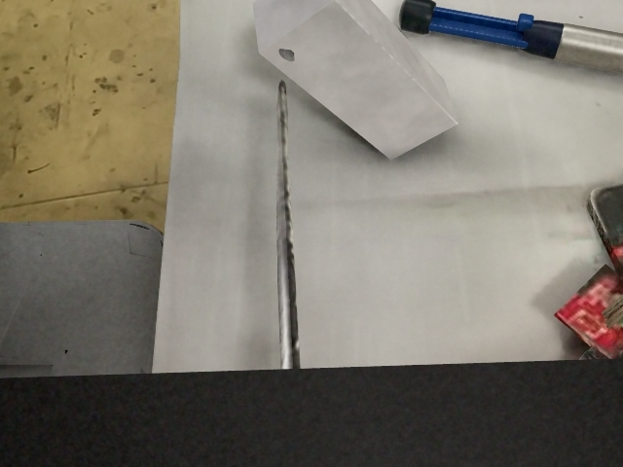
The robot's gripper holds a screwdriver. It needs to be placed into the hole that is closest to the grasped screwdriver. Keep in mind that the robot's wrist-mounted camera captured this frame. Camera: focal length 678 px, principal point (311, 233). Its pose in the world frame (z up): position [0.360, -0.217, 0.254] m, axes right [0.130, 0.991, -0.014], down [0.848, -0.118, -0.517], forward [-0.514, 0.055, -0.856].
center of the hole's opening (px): (287, 54)
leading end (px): (282, 81)
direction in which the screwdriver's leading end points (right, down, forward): [-0.04, -0.84, 0.54]
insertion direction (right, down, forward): [-0.13, -0.85, 0.51]
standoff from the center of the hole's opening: 10 mm
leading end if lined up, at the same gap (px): (290, 74)
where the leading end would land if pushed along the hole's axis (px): (279, 61)

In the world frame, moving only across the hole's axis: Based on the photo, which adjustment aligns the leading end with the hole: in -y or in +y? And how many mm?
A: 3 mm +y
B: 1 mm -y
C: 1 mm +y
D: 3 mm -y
A

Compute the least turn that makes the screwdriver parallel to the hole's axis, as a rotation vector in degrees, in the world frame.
[0, 2, 5]

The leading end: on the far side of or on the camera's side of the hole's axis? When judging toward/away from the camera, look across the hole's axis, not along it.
far side

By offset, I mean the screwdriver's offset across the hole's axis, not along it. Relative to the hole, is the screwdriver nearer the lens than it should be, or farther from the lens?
Farther

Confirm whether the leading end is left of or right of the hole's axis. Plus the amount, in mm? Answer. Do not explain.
left, 3 mm

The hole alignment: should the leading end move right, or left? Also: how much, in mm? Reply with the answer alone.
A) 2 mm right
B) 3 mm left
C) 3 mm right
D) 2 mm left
C

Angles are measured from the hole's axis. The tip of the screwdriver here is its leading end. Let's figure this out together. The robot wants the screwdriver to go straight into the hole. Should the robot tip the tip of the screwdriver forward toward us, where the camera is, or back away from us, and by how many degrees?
Forward toward us, 2 degrees.

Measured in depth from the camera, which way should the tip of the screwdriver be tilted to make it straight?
Toward the camera

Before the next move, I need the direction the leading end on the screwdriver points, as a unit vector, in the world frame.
[-1.00, 0.09, -0.03]

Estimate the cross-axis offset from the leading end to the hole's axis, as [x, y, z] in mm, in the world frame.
[0.0, 3.1, 2.8]
